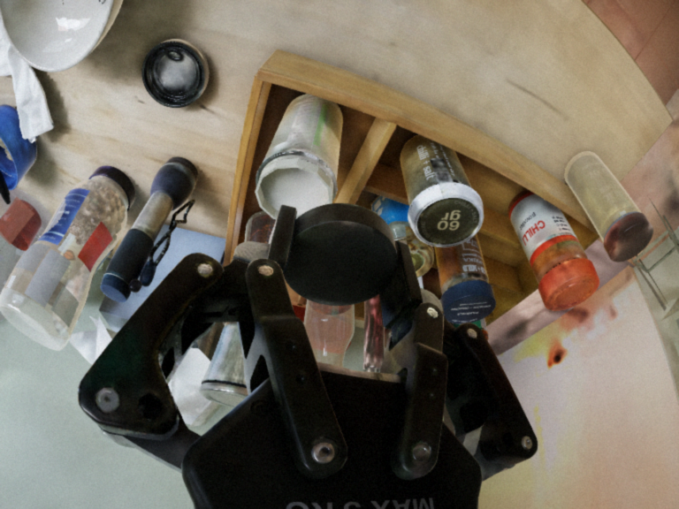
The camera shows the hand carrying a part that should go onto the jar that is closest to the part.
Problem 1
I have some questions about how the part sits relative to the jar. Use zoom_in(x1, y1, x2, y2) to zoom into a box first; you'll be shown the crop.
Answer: zoom_in(190, 80, 490, 380)
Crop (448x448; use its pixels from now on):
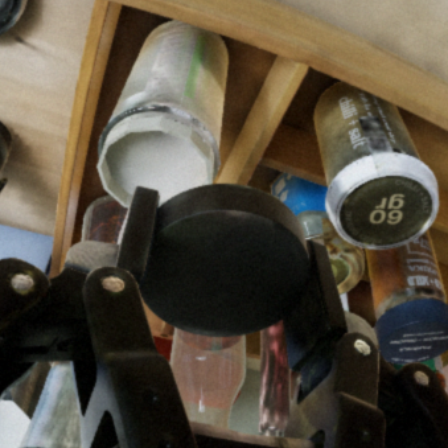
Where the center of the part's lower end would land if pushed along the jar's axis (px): (228, 164)
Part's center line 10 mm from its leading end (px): (223, 277)
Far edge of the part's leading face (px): (210, 309)
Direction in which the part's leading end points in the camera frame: [-0.02, -0.67, 0.75]
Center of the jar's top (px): (154, 175)
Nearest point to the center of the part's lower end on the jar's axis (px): (133, 263)
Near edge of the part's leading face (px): (238, 183)
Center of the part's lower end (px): (222, 253)
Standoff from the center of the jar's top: 43 mm
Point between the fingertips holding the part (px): (223, 231)
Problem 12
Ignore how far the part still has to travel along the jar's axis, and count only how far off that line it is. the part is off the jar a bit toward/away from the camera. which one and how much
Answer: toward, 11 mm
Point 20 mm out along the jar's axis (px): (145, 211)
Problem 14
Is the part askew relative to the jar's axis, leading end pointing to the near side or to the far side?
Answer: Far side
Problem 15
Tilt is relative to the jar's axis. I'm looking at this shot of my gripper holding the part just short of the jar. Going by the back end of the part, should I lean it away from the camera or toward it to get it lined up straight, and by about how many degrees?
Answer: Away from the camera, 8°
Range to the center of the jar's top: 18.1 cm
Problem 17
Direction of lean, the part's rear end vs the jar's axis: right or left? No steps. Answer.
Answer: Right
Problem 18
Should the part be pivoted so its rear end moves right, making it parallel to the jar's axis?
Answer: No
